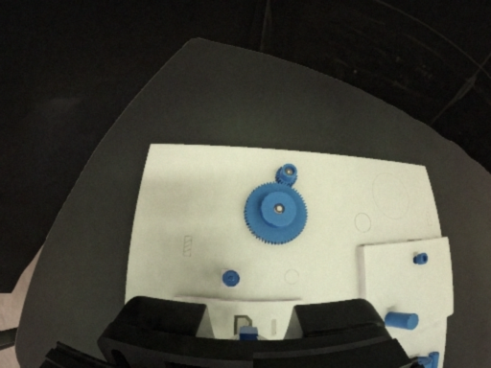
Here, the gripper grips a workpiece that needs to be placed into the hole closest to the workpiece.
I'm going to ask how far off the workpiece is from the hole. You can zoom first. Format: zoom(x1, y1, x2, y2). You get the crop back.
zoom(200, 268, 300, 368)
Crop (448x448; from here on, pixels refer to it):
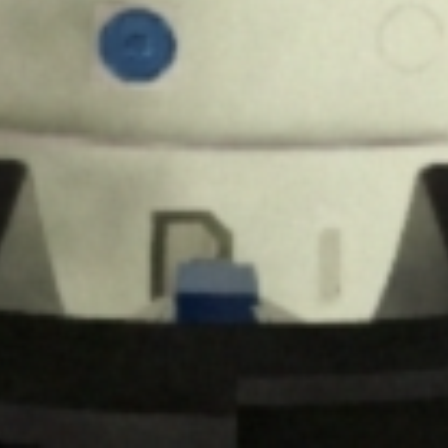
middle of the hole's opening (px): [191, 267]
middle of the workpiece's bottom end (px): [212, 303]
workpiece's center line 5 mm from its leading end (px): [213, 312]
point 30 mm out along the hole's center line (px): [202, 304]
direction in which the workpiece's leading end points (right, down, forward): [0.01, 0.34, 0.94]
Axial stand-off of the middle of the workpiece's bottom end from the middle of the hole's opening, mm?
Can't tell exactly when looking along the axis: roughly 11 to 33 mm. A look from the side would help.
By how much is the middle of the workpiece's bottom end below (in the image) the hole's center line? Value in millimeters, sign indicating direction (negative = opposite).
1
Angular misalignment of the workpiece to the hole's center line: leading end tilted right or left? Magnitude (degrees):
right, 4.6°
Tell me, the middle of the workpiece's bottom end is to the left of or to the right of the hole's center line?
right
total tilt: 6.2°
